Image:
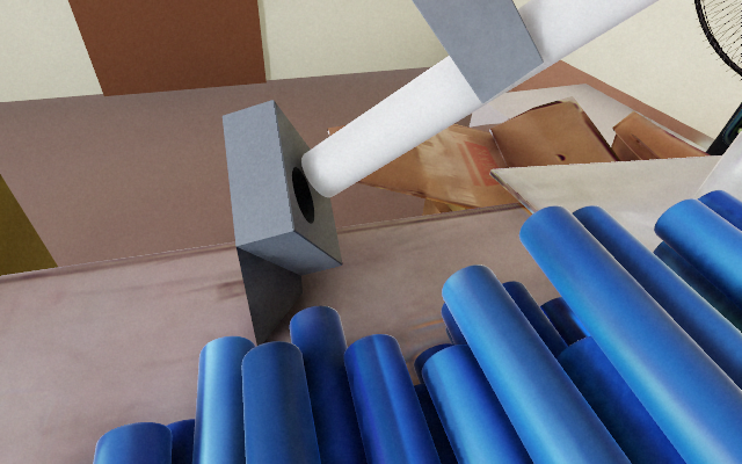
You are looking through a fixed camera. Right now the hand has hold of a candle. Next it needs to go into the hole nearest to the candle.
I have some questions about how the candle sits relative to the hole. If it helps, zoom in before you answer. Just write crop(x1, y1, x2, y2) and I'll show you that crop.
crop(280, 50, 580, 350)
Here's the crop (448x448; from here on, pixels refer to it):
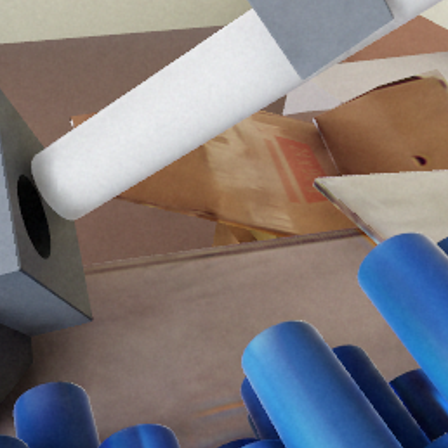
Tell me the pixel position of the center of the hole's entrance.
(35, 217)
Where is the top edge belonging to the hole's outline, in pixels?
(22, 174)
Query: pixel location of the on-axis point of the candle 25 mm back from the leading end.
(120, 147)
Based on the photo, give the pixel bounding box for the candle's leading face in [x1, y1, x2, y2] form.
[29, 155, 79, 221]
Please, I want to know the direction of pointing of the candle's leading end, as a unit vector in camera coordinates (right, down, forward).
[-0.81, 0.43, 0.39]
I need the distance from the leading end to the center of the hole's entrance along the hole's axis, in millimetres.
6.5
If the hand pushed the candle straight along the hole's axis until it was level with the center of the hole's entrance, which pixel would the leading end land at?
(35, 193)
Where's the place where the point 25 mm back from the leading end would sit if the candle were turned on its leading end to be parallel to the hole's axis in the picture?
(132, 166)
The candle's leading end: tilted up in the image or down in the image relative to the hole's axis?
Down
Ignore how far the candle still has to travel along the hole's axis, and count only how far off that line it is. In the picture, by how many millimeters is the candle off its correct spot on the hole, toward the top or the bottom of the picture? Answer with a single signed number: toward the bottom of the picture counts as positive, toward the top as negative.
-6.7 mm
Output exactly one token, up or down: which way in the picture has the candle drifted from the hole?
up
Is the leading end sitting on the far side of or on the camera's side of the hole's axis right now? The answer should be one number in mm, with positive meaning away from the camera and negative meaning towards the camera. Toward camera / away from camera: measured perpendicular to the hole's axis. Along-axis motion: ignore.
8.9
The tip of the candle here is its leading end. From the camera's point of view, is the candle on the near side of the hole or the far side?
The far side.
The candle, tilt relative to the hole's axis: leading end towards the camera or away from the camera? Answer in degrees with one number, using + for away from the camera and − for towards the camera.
14
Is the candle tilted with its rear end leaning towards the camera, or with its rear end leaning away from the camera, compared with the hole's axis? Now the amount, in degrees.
14° towards
